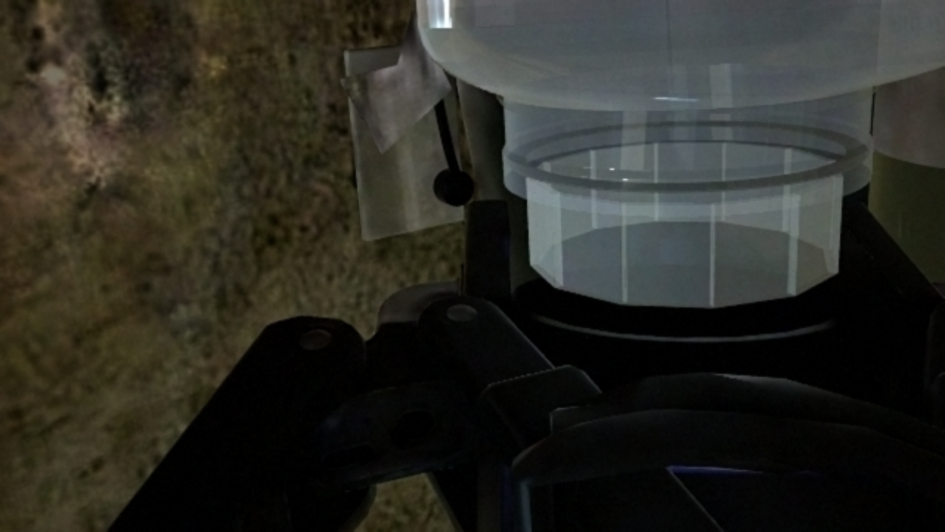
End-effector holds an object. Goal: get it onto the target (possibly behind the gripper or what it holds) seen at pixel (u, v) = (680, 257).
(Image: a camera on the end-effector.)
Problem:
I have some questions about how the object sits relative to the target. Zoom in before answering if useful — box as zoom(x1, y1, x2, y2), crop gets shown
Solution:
zoom(390, 0, 920, 530)
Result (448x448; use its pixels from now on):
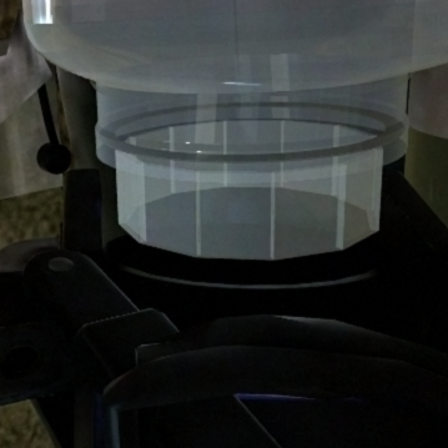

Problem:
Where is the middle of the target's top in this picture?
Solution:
(245, 217)

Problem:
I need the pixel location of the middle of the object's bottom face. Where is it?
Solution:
(242, 250)

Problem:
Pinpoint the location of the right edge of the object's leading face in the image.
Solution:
(395, 253)

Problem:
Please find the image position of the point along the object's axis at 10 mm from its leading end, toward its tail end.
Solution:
(241, 300)

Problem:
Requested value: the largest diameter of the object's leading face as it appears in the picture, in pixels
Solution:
299

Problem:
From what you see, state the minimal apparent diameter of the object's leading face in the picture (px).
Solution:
66

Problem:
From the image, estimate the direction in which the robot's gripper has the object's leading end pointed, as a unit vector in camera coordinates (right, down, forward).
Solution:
[-0.02, -0.98, -0.19]

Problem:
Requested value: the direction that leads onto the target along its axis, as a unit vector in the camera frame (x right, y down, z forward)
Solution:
[-0.06, -0.95, -0.30]

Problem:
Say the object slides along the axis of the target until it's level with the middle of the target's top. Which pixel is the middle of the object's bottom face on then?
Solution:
(242, 223)

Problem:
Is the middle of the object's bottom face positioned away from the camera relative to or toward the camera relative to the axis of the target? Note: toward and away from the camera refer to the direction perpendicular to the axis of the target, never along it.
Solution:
toward

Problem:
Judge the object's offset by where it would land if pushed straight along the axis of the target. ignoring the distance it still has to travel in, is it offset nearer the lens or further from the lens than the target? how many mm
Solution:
nearer the lens, 4.1 mm

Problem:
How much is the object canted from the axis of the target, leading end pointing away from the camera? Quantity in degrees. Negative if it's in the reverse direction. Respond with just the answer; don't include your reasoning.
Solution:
7

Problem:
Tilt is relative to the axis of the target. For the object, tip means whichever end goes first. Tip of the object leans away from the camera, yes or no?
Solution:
Yes
